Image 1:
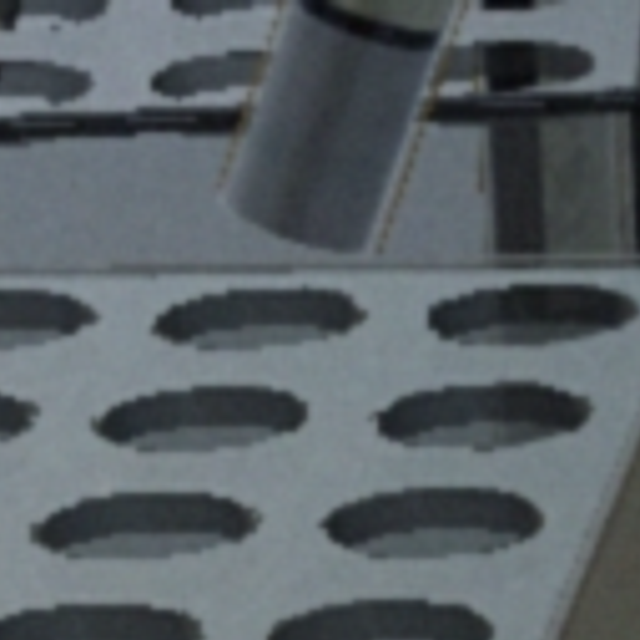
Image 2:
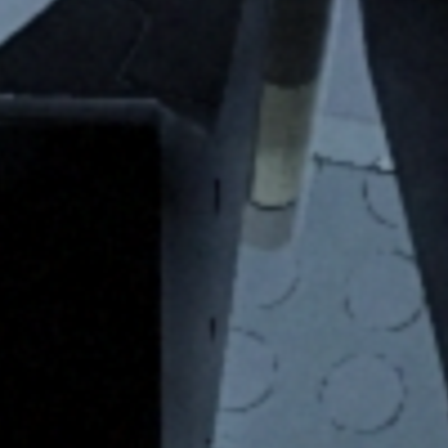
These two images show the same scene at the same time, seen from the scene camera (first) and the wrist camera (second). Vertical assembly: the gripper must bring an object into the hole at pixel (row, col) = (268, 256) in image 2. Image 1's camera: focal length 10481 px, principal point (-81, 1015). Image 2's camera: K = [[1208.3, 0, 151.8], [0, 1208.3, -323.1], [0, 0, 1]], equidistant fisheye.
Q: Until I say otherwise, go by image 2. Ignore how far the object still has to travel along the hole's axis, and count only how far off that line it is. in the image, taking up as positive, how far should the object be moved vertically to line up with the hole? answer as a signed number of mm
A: -6 mm

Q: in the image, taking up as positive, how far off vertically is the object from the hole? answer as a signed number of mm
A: +6 mm

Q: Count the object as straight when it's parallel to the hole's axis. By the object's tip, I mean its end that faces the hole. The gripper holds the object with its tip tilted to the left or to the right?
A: The tip is tilted to the left.

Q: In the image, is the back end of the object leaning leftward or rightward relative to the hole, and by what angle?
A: Rightward, 3°

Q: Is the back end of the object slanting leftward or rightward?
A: It slants rightward.

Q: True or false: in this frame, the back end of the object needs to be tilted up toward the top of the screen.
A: False

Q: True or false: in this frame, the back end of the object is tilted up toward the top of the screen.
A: True

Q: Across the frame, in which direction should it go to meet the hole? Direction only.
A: left
